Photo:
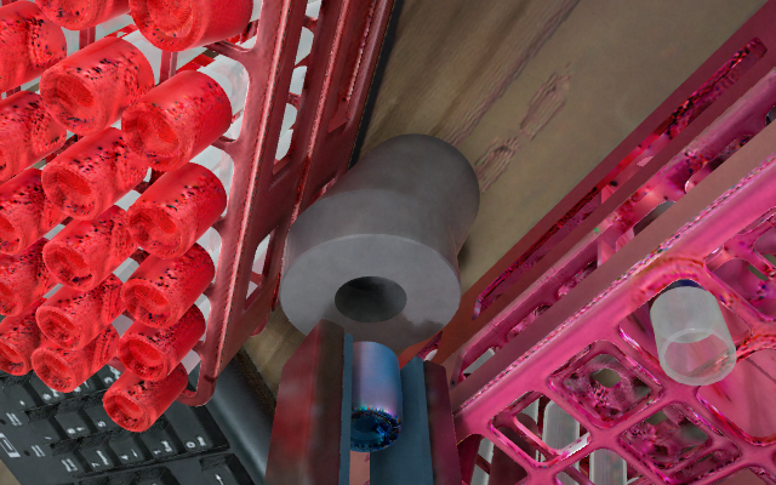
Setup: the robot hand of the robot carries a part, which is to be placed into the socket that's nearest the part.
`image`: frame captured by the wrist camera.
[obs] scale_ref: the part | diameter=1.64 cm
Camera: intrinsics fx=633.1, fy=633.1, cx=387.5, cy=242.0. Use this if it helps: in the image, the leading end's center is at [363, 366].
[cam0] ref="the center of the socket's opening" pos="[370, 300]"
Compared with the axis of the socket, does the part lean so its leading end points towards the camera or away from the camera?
away

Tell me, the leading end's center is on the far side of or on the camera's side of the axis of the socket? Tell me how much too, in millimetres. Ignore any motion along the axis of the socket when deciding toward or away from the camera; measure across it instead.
0.2 mm to the far side

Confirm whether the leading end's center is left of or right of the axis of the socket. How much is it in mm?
1.8 mm left

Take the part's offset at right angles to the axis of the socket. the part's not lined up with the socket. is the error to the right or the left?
to the left

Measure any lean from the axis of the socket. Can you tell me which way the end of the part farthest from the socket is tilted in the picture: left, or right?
Right
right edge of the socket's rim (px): [407, 300]
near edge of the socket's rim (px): [370, 276]
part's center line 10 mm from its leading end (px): [365, 400]
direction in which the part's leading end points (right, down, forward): [-0.07, -0.58, 0.81]
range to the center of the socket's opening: 16.1 cm
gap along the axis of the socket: 19.5 mm
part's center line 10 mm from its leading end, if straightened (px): [363, 404]
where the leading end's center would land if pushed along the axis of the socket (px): [363, 300]
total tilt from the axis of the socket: 10.2 degrees
